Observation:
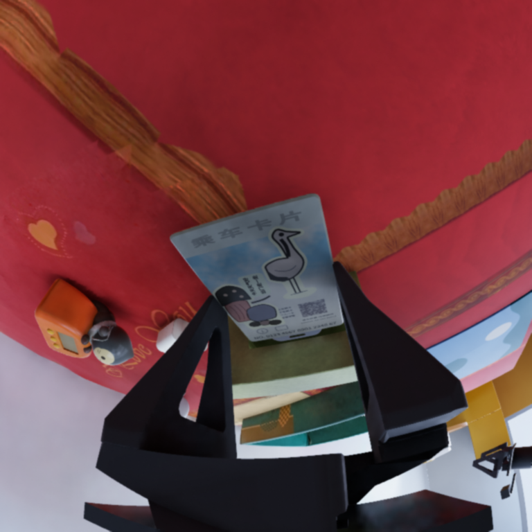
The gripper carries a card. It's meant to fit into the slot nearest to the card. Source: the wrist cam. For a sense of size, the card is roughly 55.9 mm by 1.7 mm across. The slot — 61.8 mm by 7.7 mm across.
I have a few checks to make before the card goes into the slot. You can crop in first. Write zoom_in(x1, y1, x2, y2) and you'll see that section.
zoom_in(170, 180, 390, 400)
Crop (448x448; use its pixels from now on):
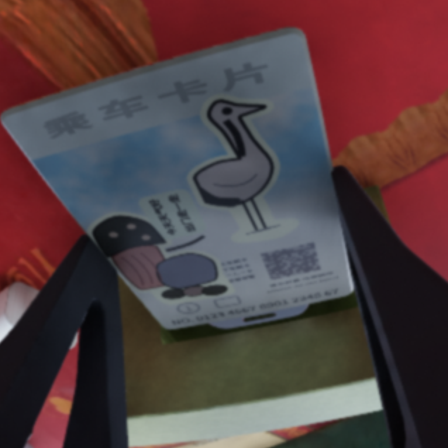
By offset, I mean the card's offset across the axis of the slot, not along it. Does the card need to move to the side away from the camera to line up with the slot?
Yes
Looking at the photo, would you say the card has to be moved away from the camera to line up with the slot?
Yes
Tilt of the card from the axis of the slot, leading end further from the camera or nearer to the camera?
Further
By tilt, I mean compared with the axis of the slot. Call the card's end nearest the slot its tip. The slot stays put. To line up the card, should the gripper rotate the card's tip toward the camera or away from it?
Rotate the tip 2° toward the camera.
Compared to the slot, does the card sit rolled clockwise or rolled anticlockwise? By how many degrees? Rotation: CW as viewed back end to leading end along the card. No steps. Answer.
0°
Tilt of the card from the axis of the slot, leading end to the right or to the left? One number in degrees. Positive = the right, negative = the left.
1
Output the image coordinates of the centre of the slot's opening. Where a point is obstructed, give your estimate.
(258, 316)
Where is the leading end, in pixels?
(262, 321)
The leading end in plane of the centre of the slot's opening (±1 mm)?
Yes
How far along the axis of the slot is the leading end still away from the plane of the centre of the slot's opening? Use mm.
0.3 mm
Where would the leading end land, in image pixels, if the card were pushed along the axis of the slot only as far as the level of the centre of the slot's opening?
(262, 322)
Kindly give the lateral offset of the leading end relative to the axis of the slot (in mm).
2.4 mm
